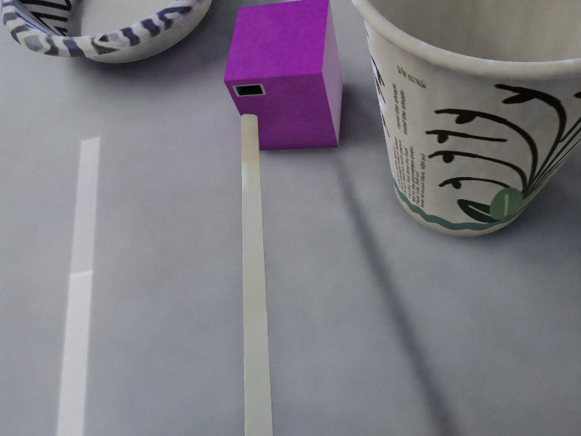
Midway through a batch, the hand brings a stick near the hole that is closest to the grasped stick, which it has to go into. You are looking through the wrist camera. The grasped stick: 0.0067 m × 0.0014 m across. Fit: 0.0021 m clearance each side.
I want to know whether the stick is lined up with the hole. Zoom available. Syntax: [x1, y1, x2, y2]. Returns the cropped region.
[200, 50, 320, 170]
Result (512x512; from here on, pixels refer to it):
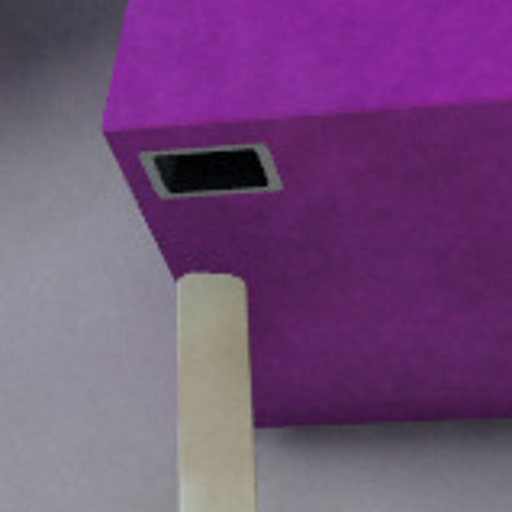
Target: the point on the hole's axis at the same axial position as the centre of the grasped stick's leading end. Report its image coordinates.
(193, 269)
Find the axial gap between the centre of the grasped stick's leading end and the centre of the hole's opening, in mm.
12.3
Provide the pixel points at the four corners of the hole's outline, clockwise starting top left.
(151, 156), (255, 148), (270, 186), (168, 193)
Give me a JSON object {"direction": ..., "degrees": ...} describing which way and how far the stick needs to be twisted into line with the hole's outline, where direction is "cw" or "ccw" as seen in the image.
{"direction": "ccw", "degrees": 17}
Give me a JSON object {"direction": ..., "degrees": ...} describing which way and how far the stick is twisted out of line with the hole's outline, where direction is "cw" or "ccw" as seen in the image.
{"direction": "cw", "degrees": 17}
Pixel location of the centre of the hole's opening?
(211, 171)
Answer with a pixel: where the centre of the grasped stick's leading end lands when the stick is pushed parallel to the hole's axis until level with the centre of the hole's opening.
(228, 179)
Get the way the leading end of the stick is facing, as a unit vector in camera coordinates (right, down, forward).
[-0.08, -0.75, 0.66]
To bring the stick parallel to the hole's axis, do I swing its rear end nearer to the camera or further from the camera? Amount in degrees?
18 degrees further
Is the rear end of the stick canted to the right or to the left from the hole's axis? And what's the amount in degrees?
7 degrees right
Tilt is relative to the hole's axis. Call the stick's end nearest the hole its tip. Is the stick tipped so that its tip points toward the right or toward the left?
Its tip points toward the left.
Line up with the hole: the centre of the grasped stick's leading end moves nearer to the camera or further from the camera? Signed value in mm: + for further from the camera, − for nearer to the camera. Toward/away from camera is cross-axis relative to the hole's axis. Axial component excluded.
-0.7
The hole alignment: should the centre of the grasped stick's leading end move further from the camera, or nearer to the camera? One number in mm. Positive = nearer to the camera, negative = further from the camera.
+0.7
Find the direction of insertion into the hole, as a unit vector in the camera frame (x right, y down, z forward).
[0.10, -0.90, 0.43]
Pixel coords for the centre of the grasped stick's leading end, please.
(211, 278)
